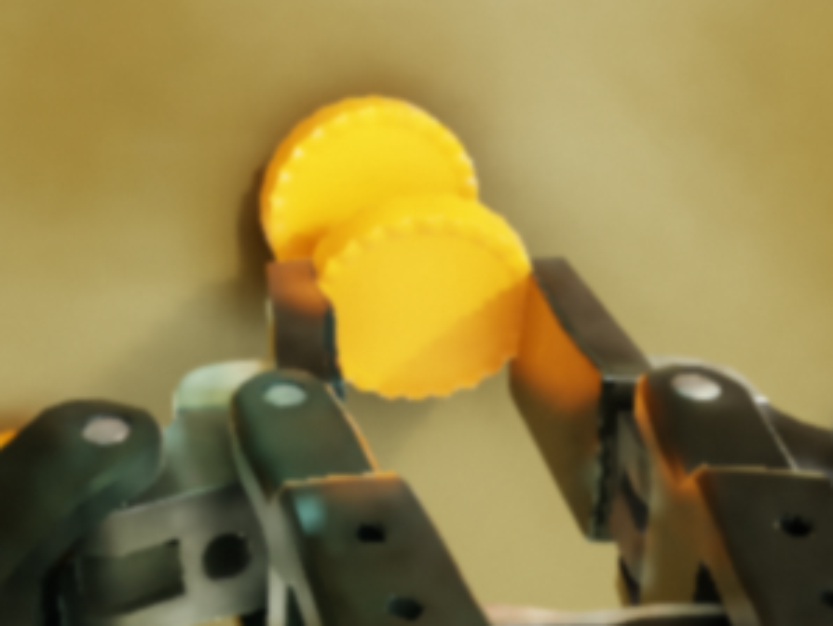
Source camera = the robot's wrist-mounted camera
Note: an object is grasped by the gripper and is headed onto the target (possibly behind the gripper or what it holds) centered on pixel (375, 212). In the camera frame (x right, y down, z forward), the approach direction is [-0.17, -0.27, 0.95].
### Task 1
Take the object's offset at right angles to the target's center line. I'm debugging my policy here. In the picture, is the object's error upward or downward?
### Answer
Downward
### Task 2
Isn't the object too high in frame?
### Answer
No
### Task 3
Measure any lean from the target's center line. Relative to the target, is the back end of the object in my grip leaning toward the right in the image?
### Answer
No
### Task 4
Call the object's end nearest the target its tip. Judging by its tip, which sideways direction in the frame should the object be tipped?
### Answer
Left
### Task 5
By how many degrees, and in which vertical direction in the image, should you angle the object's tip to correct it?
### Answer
15° down
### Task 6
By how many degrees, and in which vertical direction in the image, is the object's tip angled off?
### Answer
15° up
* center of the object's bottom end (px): (415, 284)
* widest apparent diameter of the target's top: 218 px
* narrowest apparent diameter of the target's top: 196 px
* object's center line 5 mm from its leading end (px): (420, 306)
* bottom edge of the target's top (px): (371, 313)
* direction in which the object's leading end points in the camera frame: [-0.01, -0.51, 0.86]
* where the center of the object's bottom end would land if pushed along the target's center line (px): (396, 261)
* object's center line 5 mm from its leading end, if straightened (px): (426, 298)
